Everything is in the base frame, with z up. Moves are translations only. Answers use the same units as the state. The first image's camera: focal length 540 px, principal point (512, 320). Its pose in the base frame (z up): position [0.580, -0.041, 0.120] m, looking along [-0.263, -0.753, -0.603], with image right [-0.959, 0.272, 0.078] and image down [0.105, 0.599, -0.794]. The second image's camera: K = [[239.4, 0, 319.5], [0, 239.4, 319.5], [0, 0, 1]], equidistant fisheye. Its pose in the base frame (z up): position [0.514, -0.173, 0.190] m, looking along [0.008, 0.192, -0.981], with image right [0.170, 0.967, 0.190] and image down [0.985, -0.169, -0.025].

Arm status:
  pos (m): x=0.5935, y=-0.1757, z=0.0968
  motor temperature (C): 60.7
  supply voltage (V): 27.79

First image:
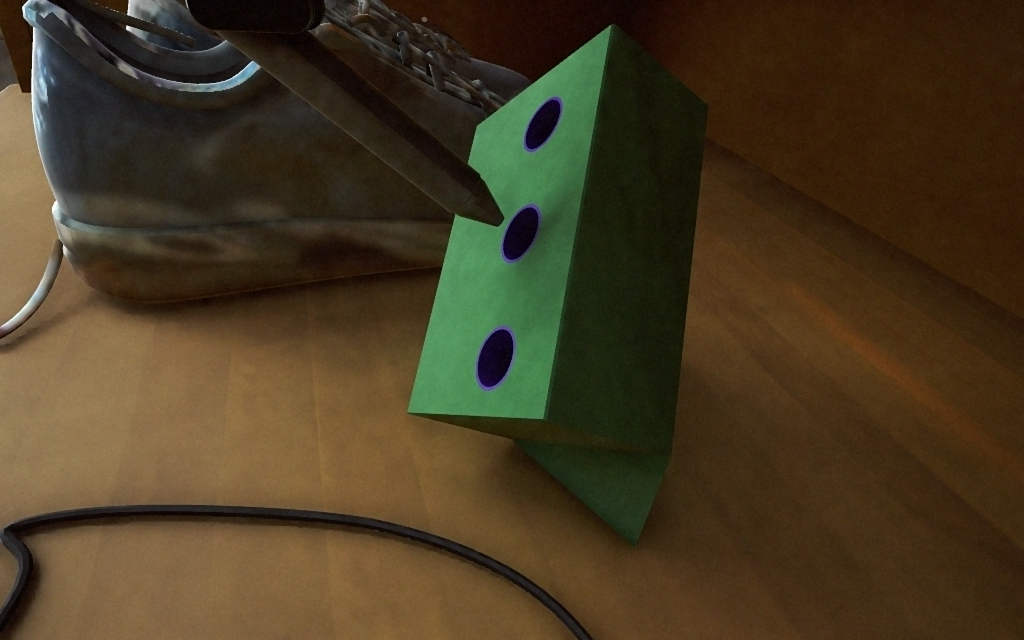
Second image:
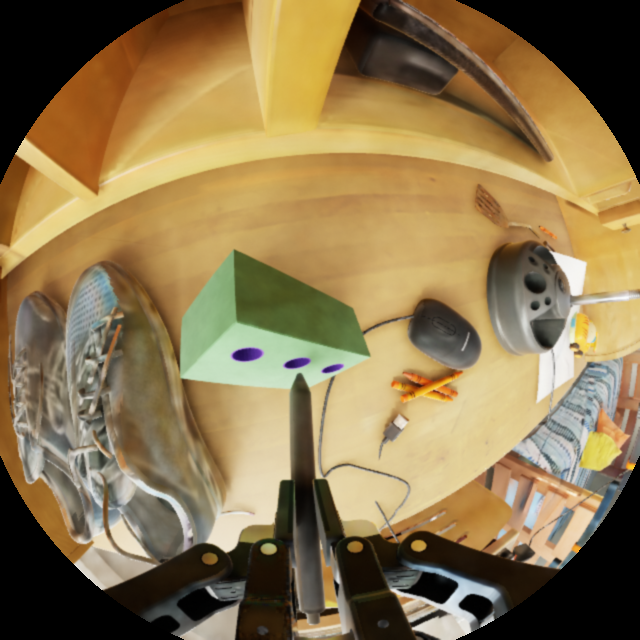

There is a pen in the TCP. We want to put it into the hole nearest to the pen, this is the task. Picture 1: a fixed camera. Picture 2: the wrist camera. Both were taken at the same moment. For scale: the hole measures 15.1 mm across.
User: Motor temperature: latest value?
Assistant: 60.7 C
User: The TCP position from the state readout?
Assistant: x=0.5935, y=-0.1757, z=0.0968
